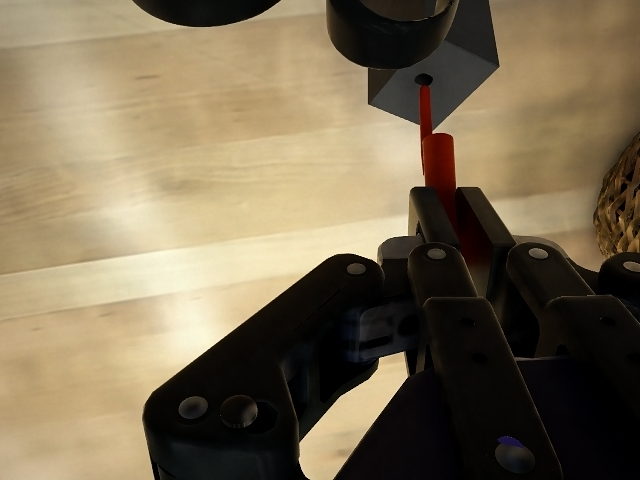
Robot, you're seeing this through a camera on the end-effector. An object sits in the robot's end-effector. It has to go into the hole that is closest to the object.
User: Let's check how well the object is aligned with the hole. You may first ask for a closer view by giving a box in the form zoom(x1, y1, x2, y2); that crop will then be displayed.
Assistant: zoom(340, 50, 470, 180)
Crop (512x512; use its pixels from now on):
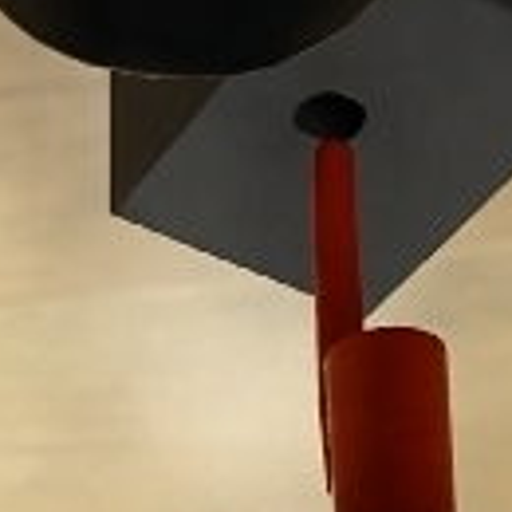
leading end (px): (332, 143)
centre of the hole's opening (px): (330, 117)
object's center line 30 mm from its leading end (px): (349, 462)
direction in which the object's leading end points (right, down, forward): [0.02, -0.95, 0.33]
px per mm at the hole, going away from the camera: 8.7
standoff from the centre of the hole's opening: 3 mm
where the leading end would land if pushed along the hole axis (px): (331, 118)
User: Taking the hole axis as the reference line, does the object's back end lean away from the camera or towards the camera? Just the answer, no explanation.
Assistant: away
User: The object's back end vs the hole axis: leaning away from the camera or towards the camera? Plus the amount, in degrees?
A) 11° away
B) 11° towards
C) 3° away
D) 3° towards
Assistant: A
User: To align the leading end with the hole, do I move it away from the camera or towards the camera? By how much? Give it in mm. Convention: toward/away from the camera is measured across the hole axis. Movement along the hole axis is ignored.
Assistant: 0 mm
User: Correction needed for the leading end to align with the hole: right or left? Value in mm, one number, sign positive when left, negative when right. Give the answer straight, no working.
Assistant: 0
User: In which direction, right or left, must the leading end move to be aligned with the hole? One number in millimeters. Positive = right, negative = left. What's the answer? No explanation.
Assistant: 0
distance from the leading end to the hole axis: 0 mm
